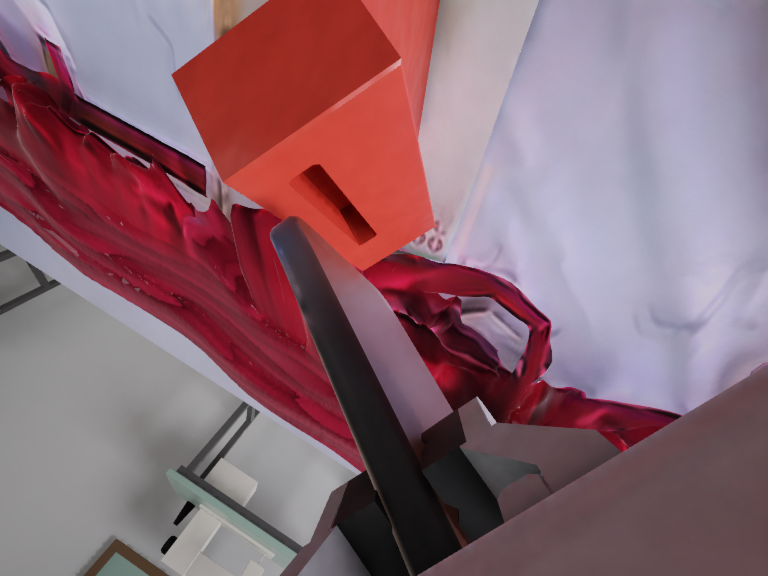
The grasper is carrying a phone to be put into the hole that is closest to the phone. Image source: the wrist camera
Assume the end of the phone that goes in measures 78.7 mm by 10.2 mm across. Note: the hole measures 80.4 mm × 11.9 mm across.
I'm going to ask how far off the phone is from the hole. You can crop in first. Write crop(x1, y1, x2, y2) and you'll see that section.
crop(130, 60, 530, 460)
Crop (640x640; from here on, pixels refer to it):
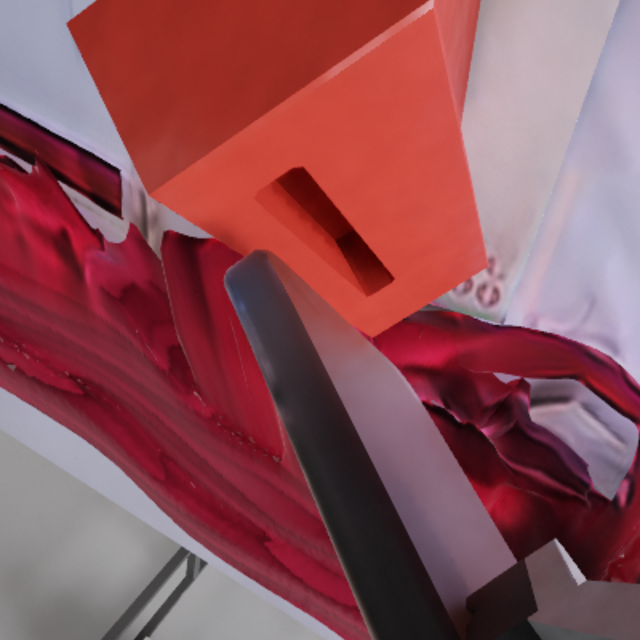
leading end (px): x=328, y=327
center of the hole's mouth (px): x=342, y=249
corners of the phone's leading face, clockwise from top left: x=227, y=270, x=265, y=241, x=395, y=364, x=369, y=382
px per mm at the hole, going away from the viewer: 1.7
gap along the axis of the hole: 18.3 mm
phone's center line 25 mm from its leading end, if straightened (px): x=373, y=412
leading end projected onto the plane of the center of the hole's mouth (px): x=297, y=269
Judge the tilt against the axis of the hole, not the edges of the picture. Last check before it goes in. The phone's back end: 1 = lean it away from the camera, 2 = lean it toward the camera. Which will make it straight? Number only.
1
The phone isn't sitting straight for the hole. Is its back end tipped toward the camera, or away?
Toward
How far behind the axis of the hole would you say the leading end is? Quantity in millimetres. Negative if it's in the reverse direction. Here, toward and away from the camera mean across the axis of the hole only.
-2.2
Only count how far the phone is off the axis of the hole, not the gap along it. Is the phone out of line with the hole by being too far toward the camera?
Yes
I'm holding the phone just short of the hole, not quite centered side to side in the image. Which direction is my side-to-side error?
Leftward.
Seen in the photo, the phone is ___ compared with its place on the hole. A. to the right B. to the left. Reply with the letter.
B
